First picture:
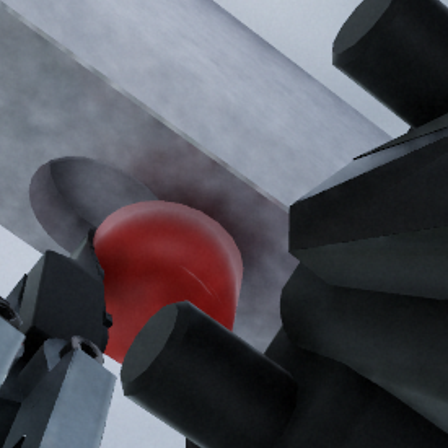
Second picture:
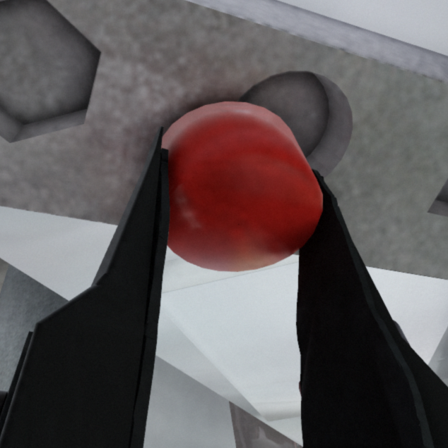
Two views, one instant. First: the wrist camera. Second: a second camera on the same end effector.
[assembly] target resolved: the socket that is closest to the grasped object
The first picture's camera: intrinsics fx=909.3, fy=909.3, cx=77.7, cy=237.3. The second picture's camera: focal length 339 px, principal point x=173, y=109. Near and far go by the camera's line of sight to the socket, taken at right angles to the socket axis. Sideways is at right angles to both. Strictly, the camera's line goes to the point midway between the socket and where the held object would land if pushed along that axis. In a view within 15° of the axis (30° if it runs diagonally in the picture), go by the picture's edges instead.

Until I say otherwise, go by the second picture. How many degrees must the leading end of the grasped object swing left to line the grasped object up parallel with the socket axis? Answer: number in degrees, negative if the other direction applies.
12

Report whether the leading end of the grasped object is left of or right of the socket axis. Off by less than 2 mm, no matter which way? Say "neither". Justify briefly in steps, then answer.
Leading end at x=225, y=161, socket at x=287, y=137
Gap along the axis ≈ 5.8 mm
Pushed straight in, it lands at x=219, y=150
Its miss has a component of 61.3 px left
Scale that way ≈ 4.19 px/mm
Offset = 61.3 / 4.19 = 14.6 mm
Final answer: Left

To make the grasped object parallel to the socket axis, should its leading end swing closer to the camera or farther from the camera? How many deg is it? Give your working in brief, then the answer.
Leading end at x=225, y=161
10 mm back along its center line: x=232, y=194
If it were straight, that would be at x=239, y=186
The difference has a component of 3.3 px farther from the camera
At about 4.27 px/mm, that's 3.3 / 4.27 = 0.8 mm
Its back end leans asin(0.8 / 10) = 5° that way, so its leading end points closer to the camera
Final answer: Farther, 5°
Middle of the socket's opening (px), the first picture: x=99, y=217
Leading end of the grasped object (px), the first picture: x=165, y=263
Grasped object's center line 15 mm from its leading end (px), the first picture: x=151, y=312
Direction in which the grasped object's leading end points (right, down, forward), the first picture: [0.26, -0.60, 0.76]
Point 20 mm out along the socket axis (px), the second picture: x=334, y=181
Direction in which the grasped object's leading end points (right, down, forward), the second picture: [0.00, -0.52, 0.86]
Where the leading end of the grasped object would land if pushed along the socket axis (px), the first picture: x=175, y=243
